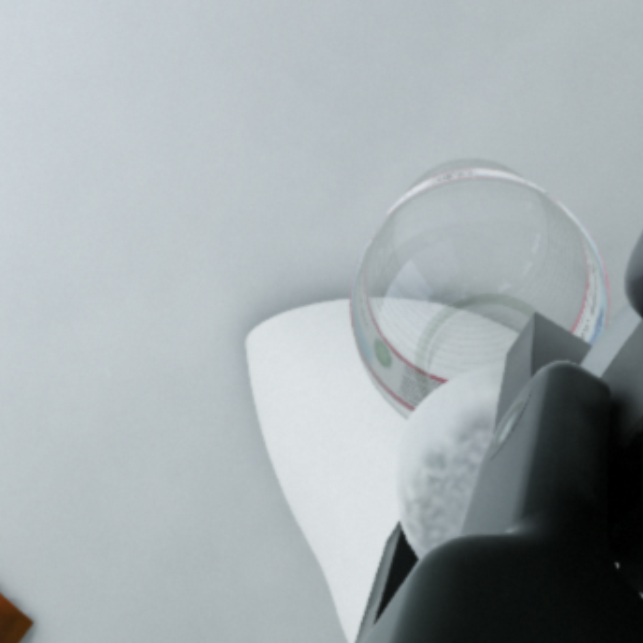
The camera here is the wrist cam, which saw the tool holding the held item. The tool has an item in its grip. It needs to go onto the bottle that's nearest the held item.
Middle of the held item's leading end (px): [503, 462]
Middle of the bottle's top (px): [490, 384]
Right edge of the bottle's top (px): [554, 375]
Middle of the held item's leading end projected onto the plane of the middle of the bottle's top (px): [490, 373]
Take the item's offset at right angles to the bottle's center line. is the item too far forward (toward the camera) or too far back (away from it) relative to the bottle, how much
too far forward, 2.0 mm
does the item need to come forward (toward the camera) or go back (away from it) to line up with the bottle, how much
back, 2.0 mm
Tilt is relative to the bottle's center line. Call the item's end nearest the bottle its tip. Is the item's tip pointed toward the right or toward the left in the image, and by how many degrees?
Toward the left, 4°
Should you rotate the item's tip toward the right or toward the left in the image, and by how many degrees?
Toward the right, 4°
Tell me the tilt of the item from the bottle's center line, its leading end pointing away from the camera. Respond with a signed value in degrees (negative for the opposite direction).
-7
